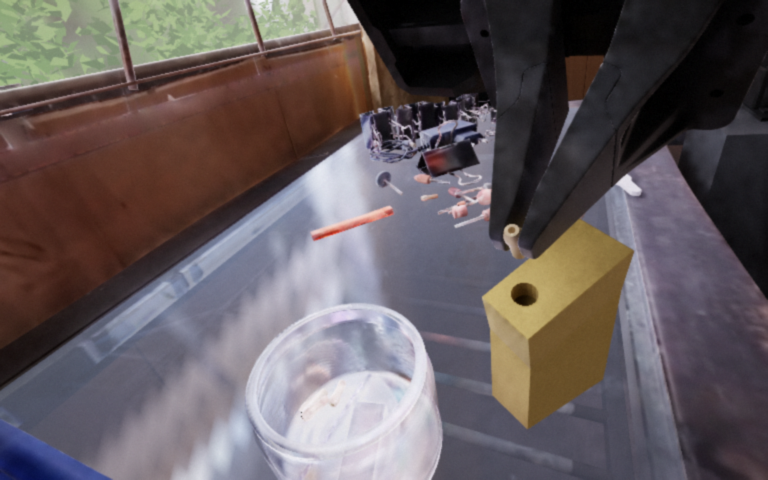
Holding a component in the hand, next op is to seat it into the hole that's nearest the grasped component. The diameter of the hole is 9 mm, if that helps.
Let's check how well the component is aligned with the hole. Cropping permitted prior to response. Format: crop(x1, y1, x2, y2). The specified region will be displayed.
crop(450, 200, 610, 360)
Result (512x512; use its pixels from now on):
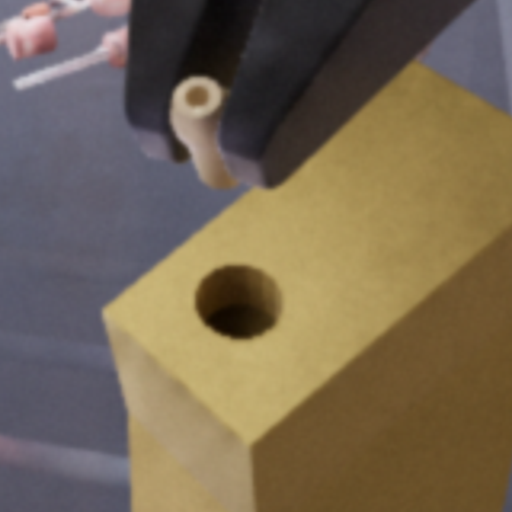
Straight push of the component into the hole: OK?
No. Swing the component's tail end 6 degrees right and 10 degrees farther from the camera, pivoting on its leading end. Then guide it straight in.
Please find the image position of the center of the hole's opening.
(238, 300)
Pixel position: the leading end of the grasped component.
(223, 171)
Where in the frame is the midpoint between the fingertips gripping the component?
(208, 164)
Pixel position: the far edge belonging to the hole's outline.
(235, 264)
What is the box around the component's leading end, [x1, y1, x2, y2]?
[200, 151, 247, 192]
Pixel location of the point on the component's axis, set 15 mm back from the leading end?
(198, 99)
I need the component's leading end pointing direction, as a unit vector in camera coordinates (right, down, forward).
[0.43, 0.43, 0.79]
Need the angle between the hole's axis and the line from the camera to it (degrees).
28 degrees
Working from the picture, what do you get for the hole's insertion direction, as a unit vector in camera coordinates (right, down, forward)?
[0.32, 0.59, 0.74]
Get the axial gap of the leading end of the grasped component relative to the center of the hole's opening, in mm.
25.9 mm
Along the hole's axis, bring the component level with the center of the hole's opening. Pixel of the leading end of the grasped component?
(234, 304)
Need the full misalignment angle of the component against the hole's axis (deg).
12 degrees
